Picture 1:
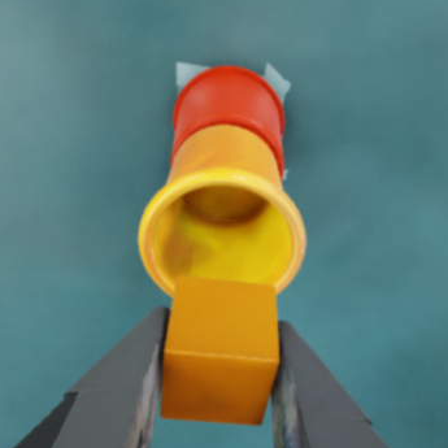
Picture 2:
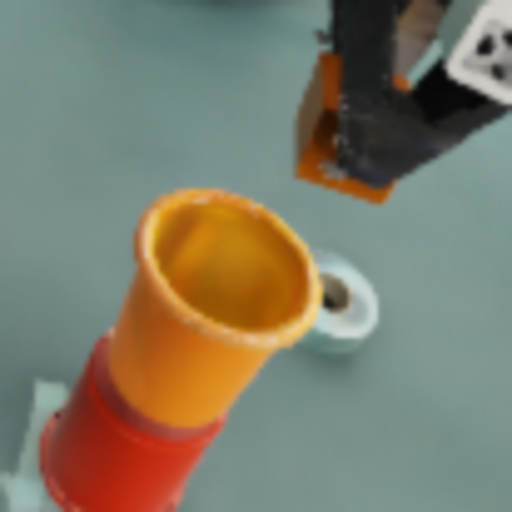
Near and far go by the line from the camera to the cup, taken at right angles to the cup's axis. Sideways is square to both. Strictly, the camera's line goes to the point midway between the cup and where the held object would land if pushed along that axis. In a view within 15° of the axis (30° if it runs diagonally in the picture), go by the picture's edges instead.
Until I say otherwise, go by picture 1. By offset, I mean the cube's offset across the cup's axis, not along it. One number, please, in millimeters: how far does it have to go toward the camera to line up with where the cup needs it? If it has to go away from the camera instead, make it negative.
-12.6 mm
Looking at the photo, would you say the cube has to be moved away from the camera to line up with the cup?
Yes
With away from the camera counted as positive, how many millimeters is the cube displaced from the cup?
-12.6 mm
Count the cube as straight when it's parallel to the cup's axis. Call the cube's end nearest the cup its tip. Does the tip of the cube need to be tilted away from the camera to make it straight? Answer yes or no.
yes
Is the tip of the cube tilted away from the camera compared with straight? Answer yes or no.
no
